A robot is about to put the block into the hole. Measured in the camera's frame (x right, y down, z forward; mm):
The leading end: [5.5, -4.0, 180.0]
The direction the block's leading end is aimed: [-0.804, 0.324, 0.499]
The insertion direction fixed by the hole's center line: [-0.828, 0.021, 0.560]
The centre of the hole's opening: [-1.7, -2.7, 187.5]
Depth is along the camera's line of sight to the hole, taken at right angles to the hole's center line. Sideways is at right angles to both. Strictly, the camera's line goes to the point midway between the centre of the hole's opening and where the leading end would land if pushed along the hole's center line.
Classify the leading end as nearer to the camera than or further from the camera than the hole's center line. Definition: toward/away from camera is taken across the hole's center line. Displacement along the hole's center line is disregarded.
nearer
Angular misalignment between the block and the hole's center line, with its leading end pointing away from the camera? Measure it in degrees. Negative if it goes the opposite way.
-3
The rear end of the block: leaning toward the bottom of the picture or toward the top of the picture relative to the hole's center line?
up
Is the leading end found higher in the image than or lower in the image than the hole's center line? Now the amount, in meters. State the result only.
higher, 0.001 m
